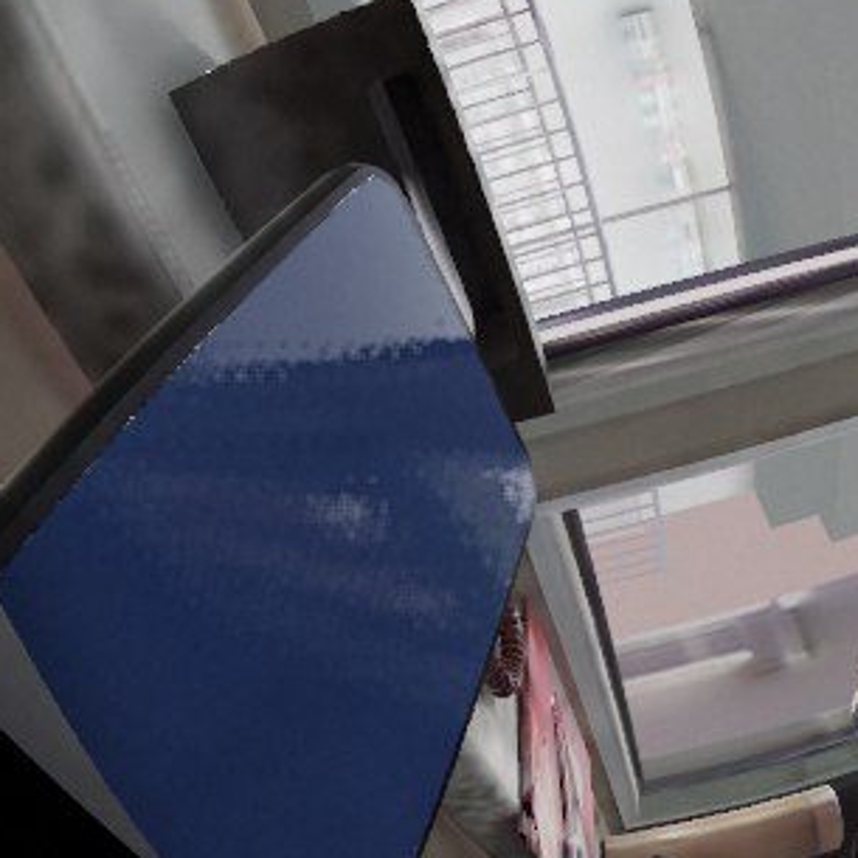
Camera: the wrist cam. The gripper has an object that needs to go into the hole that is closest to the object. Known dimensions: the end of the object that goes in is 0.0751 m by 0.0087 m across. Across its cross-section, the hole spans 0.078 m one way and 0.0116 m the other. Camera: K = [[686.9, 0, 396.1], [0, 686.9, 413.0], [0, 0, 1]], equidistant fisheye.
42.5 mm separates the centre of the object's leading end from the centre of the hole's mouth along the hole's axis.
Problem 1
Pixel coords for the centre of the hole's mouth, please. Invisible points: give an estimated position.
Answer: [450, 231]
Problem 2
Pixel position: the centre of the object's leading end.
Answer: [456, 339]
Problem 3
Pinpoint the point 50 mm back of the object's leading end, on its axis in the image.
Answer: [345, 554]
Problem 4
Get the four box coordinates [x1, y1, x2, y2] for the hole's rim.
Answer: [371, 69, 516, 366]
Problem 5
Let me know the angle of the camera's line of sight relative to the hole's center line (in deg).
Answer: 22.0°
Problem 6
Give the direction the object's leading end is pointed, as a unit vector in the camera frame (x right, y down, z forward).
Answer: [0.34, -0.62, 0.70]
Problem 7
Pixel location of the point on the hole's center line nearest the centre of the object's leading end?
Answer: [452, 322]
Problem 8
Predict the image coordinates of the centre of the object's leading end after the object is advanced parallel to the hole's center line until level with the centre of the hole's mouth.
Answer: [453, 245]
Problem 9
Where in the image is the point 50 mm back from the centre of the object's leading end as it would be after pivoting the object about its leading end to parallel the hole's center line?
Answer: [459, 553]
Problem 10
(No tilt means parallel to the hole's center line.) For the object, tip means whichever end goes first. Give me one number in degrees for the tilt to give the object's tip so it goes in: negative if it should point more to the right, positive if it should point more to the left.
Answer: +16.9°
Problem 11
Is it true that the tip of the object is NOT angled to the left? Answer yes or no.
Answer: yes
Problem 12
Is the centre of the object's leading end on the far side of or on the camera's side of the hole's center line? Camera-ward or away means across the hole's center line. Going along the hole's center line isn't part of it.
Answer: Far side
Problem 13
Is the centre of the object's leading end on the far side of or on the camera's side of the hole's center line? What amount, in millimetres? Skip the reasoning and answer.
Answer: Far side, 3.6 mm
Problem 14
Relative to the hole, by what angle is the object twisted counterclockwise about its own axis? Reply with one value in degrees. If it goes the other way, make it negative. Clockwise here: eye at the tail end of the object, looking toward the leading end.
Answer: 5.6
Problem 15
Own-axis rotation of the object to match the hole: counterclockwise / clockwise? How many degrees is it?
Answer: Clockwise, 5.6°
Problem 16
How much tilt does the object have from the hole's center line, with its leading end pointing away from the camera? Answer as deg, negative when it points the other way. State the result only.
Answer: -3.3
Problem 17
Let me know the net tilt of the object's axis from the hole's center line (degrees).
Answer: 17.2°
